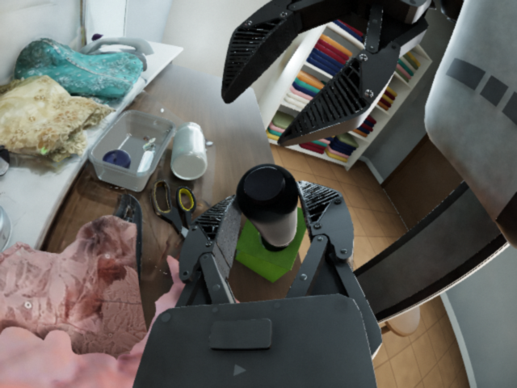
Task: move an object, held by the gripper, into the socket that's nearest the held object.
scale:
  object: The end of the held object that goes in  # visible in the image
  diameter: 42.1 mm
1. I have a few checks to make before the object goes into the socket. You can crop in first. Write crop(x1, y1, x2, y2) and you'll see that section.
crop(240, 170, 340, 270)
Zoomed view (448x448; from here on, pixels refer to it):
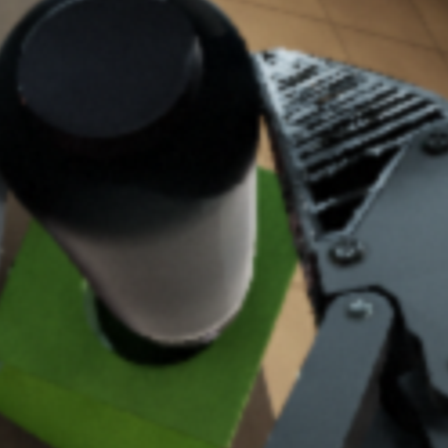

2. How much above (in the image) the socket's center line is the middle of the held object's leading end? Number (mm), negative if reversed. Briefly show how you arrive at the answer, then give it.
Leading end at (180, 283), socket at (157, 290)
Gap along the axis ≈ 5.0 mm
Pushed straight in, it lands at (181, 285)
Its miss has a component of 5.3 px toward the top of the picture
Scale that way ≈ 3.5 px/mm
Offset = 5.3 / 3.5 = 1.5 mm
Final answer: 1.5

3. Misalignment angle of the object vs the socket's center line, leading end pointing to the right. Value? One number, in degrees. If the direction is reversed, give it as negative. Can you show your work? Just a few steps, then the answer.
Leading end at (180, 283)
50 mm back along its center line: (161, 224)
If it were straight, that would be at (171, 259)
The difference has a component of 9.7 px to the left
At about 4.31 px/mm, that's 9.7 / 4.31 = 2.3 mm
Its rear end leans asin(2.3 / 50) = 3° that way, so its leading end points to the right
Final answer: 3

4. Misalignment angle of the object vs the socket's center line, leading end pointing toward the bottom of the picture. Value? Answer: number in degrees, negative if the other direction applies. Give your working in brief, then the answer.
Leading end at (180, 283)
50 mm back along its center line: (161, 224)
If it were straight, that would be at (171, 259)
The difference has a component of 35.6 px toward the top of the picture
At about 4.26 px/mm, that's 35.6 / 4.26 = 8.4 mm
Its rear end leans asin(8.4 / 50) = 10° that way, so its leading end points toward the bottom of the picture
Final answer: 10

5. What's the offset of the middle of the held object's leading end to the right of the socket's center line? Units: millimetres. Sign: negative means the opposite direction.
6.7

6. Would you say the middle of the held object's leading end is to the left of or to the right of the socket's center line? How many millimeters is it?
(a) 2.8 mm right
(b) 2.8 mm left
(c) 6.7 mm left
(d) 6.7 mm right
d
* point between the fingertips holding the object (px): (127, 91)
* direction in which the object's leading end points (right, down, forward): [0.18, 0.43, 0.88]
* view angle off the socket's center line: 7°
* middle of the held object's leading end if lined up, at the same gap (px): (156, 289)
